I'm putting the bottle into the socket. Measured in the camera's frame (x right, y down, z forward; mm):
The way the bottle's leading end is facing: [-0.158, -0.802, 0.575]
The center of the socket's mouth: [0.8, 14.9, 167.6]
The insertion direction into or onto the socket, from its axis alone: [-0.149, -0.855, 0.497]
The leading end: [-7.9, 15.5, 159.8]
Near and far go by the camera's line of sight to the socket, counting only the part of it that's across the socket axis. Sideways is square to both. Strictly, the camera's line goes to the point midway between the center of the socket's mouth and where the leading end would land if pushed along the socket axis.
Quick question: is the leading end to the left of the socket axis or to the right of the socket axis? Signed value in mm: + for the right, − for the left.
-9

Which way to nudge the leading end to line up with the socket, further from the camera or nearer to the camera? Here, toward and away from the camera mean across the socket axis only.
Further

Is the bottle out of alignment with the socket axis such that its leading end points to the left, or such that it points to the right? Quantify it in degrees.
Left, 1°

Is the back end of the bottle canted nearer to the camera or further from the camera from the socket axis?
Nearer
